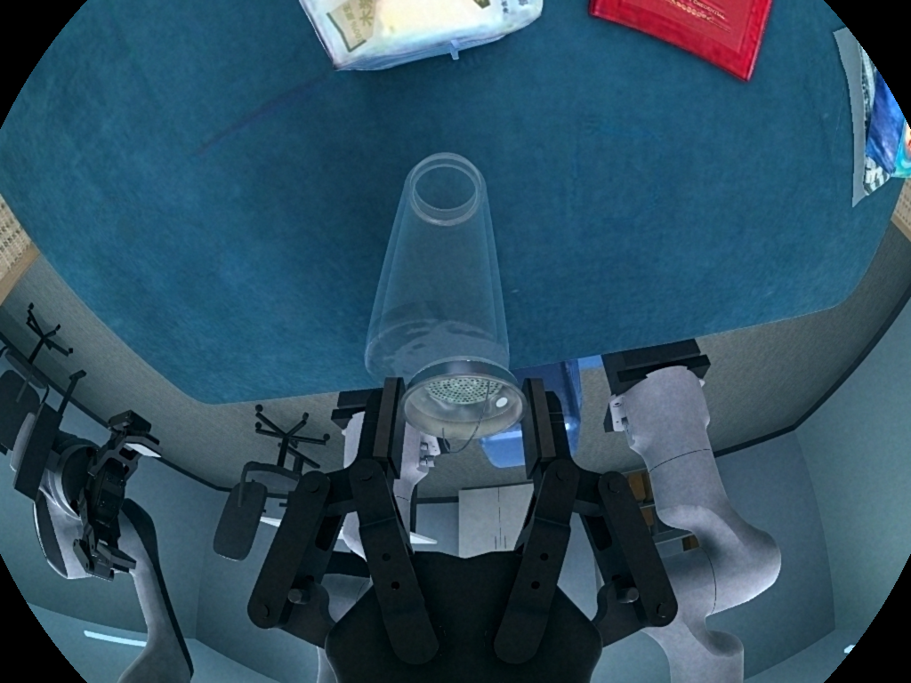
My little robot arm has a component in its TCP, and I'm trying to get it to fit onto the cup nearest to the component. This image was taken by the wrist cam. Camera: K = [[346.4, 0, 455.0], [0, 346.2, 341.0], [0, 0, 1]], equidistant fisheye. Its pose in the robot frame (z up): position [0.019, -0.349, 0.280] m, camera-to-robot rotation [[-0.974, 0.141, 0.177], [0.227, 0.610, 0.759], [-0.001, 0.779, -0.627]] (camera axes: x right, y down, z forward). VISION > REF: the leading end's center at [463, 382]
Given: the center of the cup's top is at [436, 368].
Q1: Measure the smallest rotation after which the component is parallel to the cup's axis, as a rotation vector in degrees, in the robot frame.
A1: [-3, 1, 0]

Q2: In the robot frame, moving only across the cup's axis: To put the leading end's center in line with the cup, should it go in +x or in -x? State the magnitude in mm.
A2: +x, 12.5 mm

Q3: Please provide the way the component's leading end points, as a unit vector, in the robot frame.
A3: [0.01, 0.05, -1.00]

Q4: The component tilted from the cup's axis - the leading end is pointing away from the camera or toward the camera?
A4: away

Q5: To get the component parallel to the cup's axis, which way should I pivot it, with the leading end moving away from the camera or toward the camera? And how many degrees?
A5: toward, 3.0 deg

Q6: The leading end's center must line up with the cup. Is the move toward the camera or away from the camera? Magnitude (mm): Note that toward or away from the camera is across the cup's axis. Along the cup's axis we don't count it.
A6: away, 3.9 mm

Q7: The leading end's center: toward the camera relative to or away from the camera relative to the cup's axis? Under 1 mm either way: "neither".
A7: toward

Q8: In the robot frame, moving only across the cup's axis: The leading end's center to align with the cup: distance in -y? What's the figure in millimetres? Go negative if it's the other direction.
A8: -0.8

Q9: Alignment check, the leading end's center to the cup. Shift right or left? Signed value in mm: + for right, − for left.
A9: -11.9

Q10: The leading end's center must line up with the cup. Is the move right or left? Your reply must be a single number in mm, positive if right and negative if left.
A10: -11.9
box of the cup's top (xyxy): [363, 318, 509, 403]
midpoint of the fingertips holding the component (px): [463, 397]
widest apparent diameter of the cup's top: 146 px
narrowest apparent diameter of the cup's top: 84 px
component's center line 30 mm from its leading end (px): [463, 446]
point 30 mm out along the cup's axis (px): [434, 429]
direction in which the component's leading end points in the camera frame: [0.00, -0.75, 0.67]
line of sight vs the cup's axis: 55.7 deg
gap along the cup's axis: 9.6 mm
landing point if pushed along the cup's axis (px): [462, 363]
